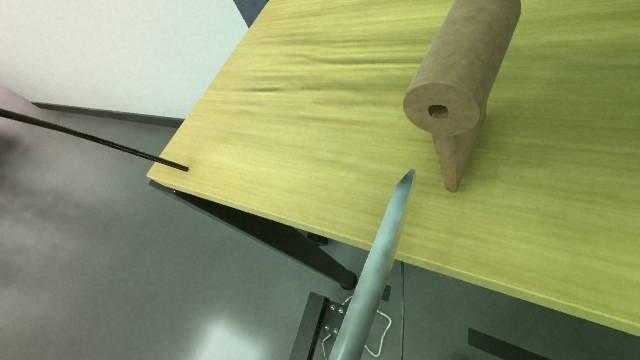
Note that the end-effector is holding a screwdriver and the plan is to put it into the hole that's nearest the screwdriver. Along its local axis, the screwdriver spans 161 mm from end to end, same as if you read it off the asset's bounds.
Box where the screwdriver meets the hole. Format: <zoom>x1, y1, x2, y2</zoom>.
<zoom>300, 10, 540, 250</zoom>
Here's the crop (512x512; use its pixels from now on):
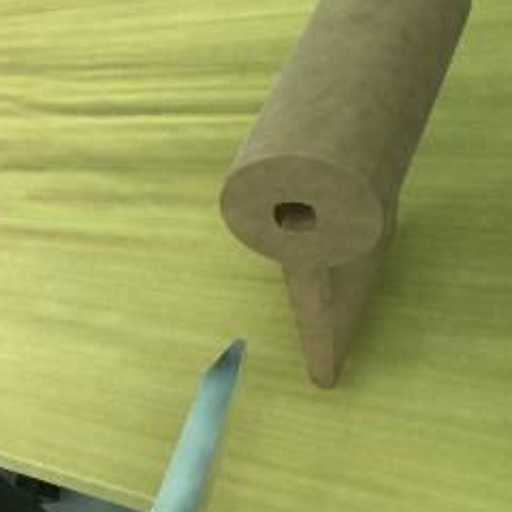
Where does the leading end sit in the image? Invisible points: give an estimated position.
(241, 341)
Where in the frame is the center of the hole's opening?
(294, 217)
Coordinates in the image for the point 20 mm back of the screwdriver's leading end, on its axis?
(187, 488)
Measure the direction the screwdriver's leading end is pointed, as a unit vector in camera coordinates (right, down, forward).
[0.43, -0.83, 0.35]
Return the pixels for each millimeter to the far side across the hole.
5.2
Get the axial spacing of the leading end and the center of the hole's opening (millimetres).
20.7 mm
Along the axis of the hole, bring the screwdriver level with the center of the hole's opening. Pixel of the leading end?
(298, 216)
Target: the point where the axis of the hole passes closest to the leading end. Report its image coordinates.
(237, 341)
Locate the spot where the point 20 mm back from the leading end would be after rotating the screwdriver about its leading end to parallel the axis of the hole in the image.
(175, 485)
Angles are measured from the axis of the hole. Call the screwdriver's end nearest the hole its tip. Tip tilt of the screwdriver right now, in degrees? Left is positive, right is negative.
+4°
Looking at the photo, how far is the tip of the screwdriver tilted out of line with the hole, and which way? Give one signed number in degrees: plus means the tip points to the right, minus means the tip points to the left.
-4°
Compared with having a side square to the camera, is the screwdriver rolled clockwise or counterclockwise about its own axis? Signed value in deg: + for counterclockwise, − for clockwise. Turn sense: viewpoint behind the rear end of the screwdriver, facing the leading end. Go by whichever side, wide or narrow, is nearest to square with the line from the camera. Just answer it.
+25
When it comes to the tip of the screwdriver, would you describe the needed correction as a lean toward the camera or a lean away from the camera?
Toward
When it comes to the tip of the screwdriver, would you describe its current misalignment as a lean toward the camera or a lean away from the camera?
Away
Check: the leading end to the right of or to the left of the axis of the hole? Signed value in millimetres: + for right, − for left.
+0.4
